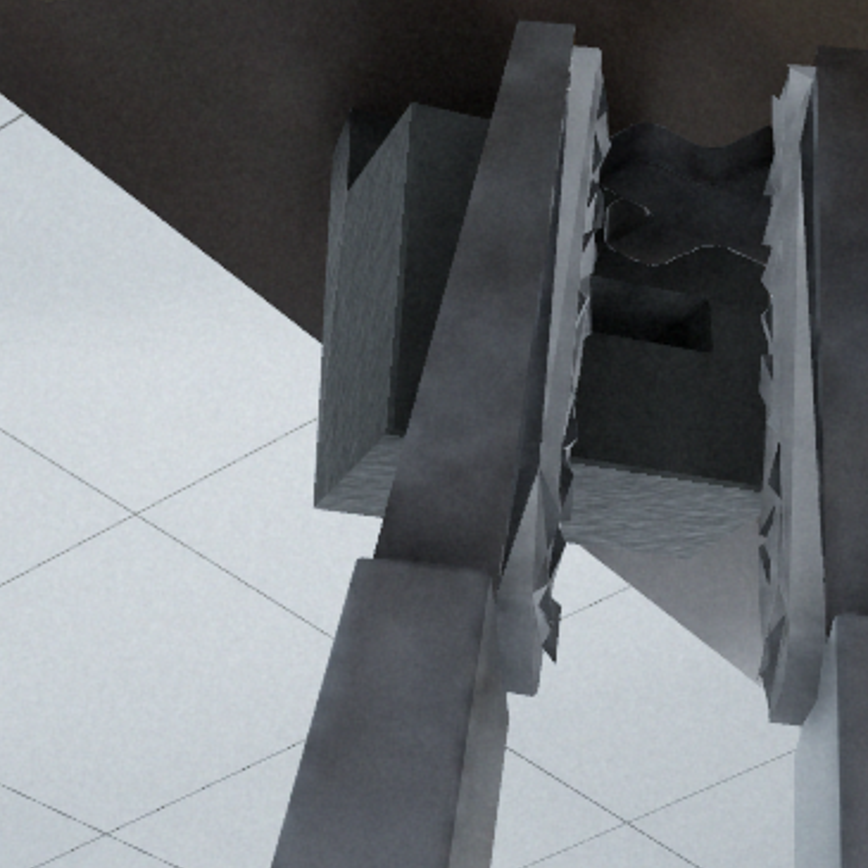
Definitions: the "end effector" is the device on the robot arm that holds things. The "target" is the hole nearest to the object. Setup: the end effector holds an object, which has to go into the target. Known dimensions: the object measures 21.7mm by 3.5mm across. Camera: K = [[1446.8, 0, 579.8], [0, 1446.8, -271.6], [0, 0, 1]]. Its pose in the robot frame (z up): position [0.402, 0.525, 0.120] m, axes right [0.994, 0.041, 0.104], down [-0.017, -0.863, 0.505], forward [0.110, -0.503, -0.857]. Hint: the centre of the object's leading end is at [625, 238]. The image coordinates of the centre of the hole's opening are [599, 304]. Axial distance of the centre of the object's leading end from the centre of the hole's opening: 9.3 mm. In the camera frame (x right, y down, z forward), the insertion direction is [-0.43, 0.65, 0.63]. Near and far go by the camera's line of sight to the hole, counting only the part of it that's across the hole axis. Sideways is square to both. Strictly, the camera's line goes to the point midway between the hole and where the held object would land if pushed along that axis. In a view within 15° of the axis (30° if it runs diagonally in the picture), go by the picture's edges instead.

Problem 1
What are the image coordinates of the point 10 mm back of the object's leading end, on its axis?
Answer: [705, 200]

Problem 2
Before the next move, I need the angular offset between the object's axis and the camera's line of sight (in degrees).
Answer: 48°

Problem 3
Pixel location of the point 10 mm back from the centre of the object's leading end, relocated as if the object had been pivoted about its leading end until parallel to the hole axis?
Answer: [678, 187]

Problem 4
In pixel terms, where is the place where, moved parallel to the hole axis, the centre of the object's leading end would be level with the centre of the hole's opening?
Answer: [581, 282]

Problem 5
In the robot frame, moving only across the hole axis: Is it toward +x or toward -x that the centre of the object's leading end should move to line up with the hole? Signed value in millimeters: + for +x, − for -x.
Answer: +1.5

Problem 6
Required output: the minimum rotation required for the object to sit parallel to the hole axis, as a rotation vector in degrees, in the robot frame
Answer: [-4, -3, 15]

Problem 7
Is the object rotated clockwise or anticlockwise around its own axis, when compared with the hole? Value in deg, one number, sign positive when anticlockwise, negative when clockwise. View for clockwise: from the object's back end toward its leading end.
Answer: -3

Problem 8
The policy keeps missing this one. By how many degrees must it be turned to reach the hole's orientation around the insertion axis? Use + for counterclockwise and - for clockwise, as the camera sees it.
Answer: 3°

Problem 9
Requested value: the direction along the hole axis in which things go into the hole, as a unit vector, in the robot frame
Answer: [-0.37, -0.90, -0.25]

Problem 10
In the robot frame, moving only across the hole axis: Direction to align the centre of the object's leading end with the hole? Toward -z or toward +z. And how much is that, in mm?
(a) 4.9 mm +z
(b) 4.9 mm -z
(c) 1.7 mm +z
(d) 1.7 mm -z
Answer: c

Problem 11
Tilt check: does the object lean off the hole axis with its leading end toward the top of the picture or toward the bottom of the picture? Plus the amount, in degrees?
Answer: up, 13°

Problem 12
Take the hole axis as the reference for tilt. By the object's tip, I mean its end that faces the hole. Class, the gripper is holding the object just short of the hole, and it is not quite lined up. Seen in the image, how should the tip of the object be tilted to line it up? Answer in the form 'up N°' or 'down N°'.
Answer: down 13°

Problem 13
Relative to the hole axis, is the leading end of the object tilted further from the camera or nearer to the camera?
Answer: nearer
